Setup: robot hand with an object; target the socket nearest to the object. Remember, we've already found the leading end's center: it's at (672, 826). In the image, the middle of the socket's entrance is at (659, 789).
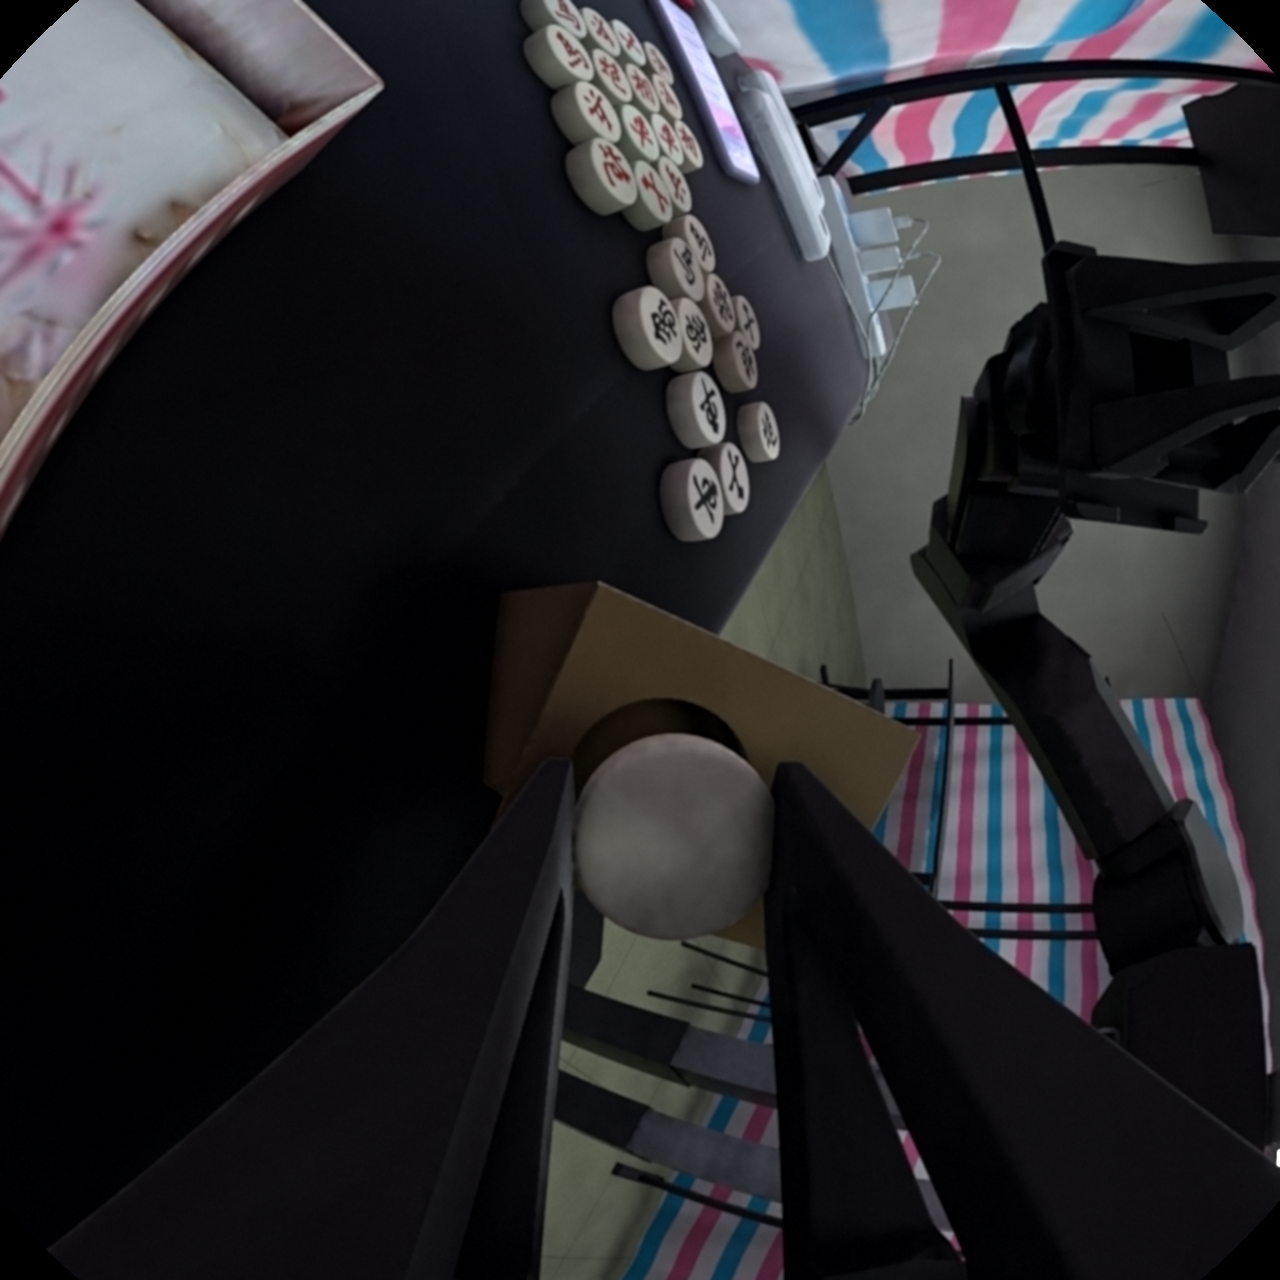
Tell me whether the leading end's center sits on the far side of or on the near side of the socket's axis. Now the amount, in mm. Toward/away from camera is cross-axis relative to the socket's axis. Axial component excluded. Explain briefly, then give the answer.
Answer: Leading end at (672, 826), socket at (659, 789)
Gap along the axis ≈ 4.5 mm
Pushed straight in, it lands at (668, 813)
Its miss has a component of 25.3 px to the far side
Scale that way ≈ 6.28 px/mm
Offset = 25.3 / 6.28 = 4.0 mm
So: far side, 4.0 mm

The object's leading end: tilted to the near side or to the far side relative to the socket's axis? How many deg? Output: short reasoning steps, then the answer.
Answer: If it were straight, the object would be seen about 25° from end-on
It's seen about 15° from end-on
Its tail end leans 25 - 15 = 10° to the near side, so its leading end points to the far side
So: far side, 10°

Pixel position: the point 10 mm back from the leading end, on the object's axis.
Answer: (677, 846)

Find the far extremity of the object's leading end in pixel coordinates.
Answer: (695, 909)

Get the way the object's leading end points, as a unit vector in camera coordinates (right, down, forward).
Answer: [-0.01, 0.07, 1.00]

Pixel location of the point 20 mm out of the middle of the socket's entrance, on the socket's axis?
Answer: (676, 851)

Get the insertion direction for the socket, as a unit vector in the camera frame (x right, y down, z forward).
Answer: [-0.07, -0.11, 0.99]

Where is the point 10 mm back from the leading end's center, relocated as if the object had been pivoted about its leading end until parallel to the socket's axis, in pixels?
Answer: (681, 858)
